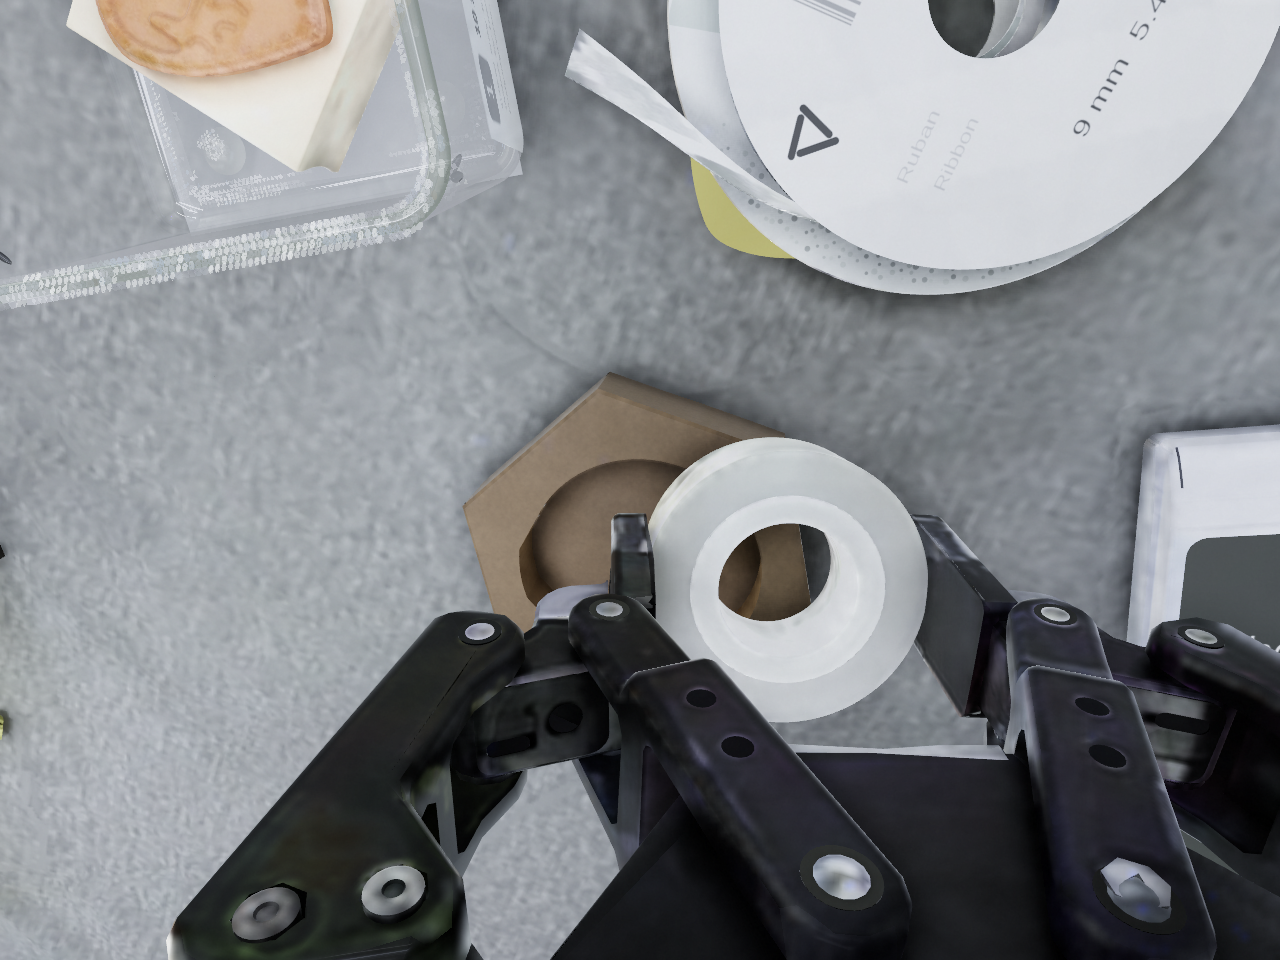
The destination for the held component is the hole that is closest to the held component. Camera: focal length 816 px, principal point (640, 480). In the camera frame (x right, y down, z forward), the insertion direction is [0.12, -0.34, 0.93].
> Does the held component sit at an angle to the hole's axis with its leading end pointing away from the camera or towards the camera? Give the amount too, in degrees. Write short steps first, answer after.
Leading end at (763, 562)
10 mm back along its center line: (772, 576)
If it were straight, that would be at (764, 584)
The difference has a component of 8.5 px towards the camera
At about 4.52 px/mm, that's 8.5 / 4.52 = 1.9 mm
Its tail end leans asin(1.9 / 10) = 11° that way, so its leading end points away from the camera
So: Away, 11°
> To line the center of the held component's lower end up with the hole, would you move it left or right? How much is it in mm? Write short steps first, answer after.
Leading end at (763, 562), hole at (638, 569)
Gap along the axis ≈ 10.5 mm
Pushed straight in, it lands at (762, 541)
Its miss has a component of 119.7 px right
Scale that way ≈ 4.44 px/mm
Offset = 119.7 / 4.44 = 27.0 mm
So: Left, 27.0 mm
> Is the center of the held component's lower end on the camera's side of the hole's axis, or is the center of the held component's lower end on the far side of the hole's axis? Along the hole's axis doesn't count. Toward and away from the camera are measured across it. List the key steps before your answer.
Leading end at (763, 562), hole at (638, 569)
Gap along the axis ≈ 10.5 mm
Pushed straight in, it lands at (762, 541)
Its miss has a component of 44.7 px towards the camera
Scale that way ≈ 4.0 px/mm
Offset = 44.7 / 4.0 = 11.2 mm
So: Camera's side
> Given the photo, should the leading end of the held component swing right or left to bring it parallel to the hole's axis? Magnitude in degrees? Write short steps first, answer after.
Leading end at (763, 562)
10 mm back along its center line: (772, 576)
If it were straight, that would be at (764, 584)
The difference has a component of 6.8 px right
At about 5.09 px/mm, that's 6.8 / 5.09 = 1.3 mm
Its tail end leans asin(1.3 / 10) = 7° that way, so its leading end points left
So: Right, 7°
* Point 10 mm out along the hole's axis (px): (632, 590)
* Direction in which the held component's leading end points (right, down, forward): [-0.03, -0.18, 0.98]
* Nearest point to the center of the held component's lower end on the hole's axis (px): (632, 591)
